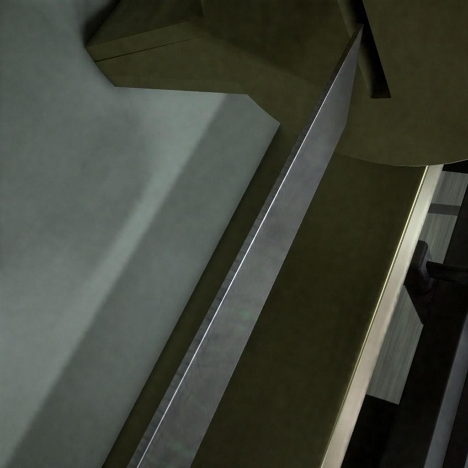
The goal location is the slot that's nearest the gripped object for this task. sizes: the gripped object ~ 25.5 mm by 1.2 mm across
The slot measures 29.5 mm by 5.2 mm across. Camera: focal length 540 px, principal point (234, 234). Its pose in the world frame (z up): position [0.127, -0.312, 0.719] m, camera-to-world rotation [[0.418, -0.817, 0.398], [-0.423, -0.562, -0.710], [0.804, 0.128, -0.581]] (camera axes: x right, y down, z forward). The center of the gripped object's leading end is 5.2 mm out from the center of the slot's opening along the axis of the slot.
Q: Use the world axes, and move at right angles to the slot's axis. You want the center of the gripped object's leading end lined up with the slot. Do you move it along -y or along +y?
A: +y
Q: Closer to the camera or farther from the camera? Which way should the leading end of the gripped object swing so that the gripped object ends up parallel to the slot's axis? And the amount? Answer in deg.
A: Closer, 10°
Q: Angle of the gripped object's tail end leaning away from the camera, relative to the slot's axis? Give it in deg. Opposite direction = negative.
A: -10
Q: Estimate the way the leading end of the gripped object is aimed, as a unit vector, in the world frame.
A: [0.98, -0.15, -0.09]
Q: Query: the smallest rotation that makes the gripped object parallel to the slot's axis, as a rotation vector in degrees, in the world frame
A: [0, -5, 8]
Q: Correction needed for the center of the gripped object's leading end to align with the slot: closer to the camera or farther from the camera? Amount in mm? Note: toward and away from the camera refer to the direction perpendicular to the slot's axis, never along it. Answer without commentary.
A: Closer, 4.0 mm
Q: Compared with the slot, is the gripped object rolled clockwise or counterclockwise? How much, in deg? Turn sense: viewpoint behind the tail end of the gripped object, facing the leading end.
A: Clockwise, 22°
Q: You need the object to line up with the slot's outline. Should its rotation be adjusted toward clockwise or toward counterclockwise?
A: It should be adjusted toward counterclockwise.
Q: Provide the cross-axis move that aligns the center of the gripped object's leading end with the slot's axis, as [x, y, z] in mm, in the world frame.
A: [0.0, 3.4, 2.0]
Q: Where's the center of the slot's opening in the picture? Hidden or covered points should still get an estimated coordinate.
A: (364, 47)
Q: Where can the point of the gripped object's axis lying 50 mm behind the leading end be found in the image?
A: (268, 249)
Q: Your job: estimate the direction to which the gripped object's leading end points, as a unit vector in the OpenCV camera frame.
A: [0.40, -0.73, 0.55]
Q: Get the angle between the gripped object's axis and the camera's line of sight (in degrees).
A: 37°
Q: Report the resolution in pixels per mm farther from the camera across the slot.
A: 3.6
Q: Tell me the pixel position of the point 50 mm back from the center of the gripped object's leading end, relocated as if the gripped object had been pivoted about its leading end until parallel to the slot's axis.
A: (260, 271)
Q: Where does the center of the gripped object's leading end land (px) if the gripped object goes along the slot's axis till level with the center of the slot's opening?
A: (359, 60)
